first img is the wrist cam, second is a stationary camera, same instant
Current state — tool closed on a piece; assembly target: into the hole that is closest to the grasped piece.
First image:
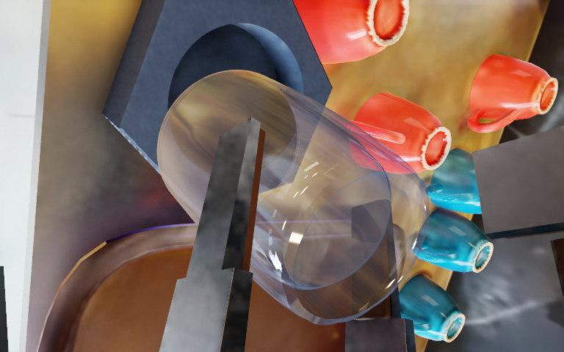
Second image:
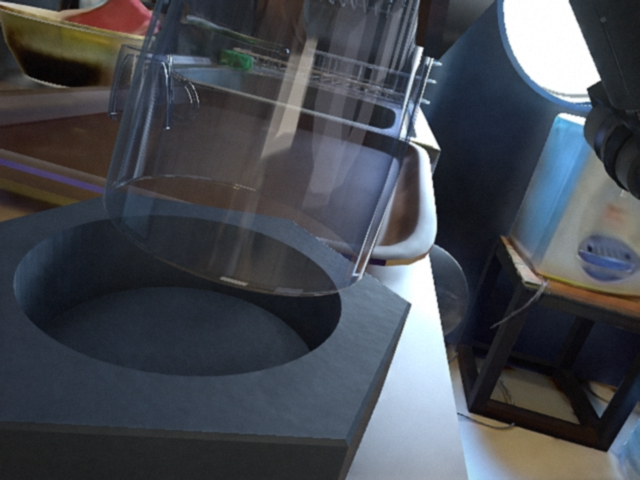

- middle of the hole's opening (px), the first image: (242, 105)
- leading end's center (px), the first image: (233, 146)
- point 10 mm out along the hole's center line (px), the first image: (252, 108)
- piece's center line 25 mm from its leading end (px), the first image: (254, 162)
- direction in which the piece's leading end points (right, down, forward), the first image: [-0.48, -0.36, 0.80]
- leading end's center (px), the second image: (242, 227)
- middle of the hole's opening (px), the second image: (194, 274)
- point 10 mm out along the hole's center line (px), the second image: (199, 240)
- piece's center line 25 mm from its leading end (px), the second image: (266, 148)
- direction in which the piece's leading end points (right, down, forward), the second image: [-0.33, 0.89, 0.33]
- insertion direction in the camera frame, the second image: [-0.22, 0.90, 0.37]
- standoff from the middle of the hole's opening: 7.9 mm
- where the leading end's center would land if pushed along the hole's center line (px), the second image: (238, 251)
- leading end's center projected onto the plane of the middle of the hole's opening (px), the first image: (226, 142)

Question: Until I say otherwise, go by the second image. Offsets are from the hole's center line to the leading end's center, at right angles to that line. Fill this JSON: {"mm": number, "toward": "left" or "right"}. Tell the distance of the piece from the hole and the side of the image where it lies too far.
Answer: {"mm": 10.9, "toward": "right"}

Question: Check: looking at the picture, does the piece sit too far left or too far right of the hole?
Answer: Too far right

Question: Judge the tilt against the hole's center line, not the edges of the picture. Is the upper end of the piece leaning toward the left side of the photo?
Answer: No

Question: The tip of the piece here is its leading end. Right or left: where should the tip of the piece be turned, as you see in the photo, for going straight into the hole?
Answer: right

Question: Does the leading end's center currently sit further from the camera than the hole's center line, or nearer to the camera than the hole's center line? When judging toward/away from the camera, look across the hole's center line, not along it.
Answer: further

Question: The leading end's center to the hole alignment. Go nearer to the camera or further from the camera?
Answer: nearer

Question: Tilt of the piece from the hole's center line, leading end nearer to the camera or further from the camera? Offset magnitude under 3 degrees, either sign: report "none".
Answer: none

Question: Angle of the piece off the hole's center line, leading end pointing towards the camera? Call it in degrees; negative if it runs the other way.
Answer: 1

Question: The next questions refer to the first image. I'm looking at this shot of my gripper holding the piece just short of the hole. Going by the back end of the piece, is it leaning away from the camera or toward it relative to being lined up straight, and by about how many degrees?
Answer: Toward the camera, 5°
